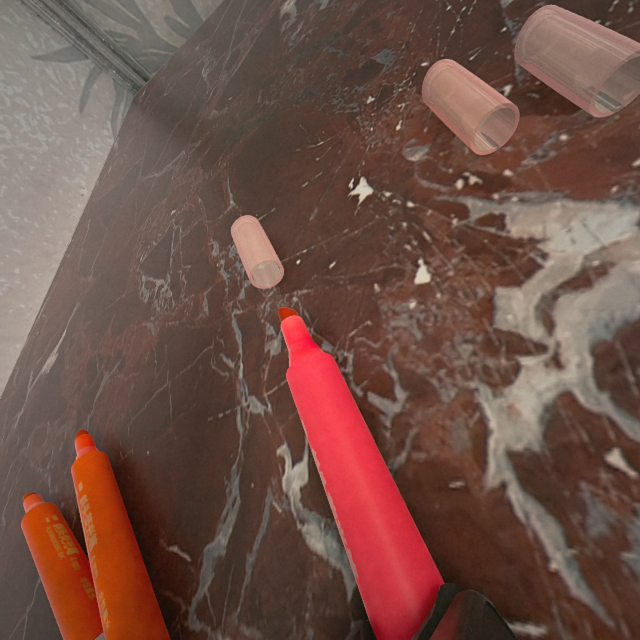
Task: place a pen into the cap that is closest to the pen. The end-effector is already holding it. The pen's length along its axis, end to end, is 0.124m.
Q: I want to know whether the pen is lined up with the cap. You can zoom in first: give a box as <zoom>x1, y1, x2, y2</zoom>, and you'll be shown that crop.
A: <zoom>190, 210, 350, 370</zoom>
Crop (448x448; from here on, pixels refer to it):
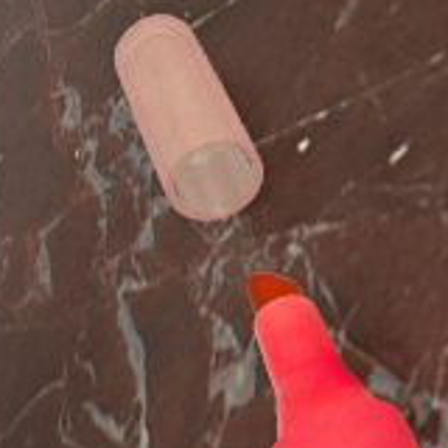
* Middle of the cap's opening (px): (215, 181)
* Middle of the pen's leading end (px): (268, 279)
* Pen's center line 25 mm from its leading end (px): (333, 436)
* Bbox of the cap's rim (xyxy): [176, 148, 253, 212]
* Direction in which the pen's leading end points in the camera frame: [-0.34, -0.67, 0.66]
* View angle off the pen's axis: 44.8°
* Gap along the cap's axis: 26.2 mm
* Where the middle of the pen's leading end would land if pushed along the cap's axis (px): (210, 154)
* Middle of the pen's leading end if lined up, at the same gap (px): (272, 306)

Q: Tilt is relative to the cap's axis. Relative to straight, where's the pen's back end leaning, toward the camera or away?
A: It's leaning toward the camera.

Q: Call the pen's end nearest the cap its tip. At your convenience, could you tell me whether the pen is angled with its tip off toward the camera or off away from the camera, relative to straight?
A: Away

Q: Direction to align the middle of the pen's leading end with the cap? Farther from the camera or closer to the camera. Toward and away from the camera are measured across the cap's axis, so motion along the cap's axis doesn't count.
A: Farther
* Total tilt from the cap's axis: 2.5°
